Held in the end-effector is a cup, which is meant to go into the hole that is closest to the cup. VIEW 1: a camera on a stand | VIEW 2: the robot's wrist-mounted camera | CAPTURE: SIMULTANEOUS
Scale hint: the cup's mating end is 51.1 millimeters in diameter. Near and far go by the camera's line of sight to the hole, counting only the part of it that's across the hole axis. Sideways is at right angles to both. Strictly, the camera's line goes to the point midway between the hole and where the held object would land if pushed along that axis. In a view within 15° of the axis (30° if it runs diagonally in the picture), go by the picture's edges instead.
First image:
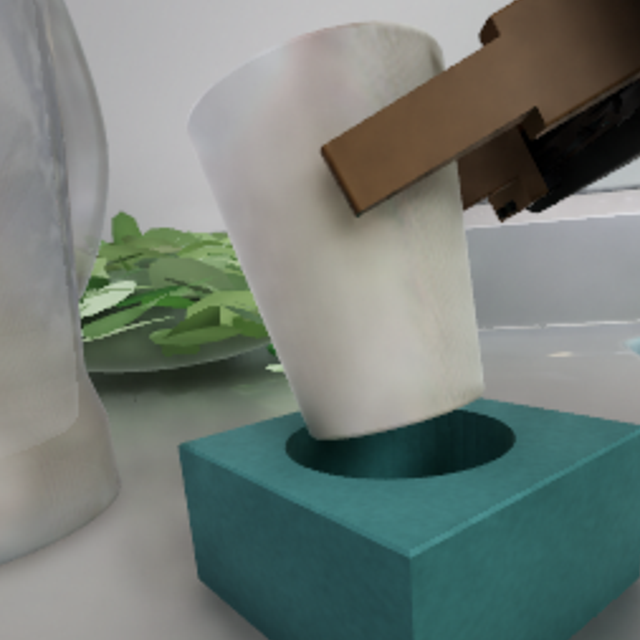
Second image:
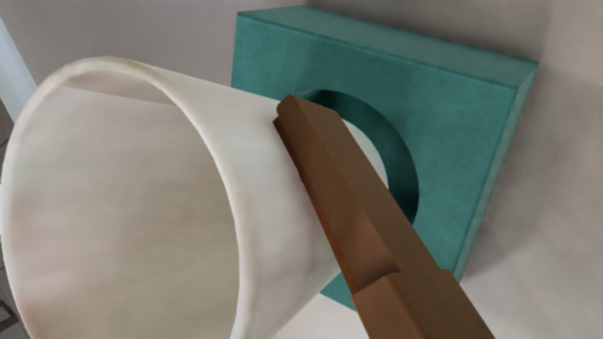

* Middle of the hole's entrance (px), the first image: (397, 436)
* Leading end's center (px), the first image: (396, 413)
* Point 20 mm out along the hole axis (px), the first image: (393, 357)
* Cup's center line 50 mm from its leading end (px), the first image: (343, 213)
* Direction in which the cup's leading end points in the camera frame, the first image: [0.27, 0.96, 0.10]
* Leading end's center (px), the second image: (319, 188)
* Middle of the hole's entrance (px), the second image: (328, 181)
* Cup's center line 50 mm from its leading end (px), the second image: (205, 216)
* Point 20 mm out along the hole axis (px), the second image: (294, 206)
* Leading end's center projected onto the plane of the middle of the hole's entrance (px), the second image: (328, 181)
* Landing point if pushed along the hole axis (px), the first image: (397, 436)
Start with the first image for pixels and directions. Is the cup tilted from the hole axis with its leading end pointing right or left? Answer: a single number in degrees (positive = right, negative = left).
12
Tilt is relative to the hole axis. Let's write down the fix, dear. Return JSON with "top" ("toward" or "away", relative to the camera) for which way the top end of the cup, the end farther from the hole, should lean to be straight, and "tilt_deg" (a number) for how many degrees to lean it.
{"top": "toward", "tilt_deg": 7}
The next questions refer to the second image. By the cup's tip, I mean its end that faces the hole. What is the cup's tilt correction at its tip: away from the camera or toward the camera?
The tip needs 9° toward the camera.
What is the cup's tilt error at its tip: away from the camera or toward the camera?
The tip is off by 9° away from the camera.
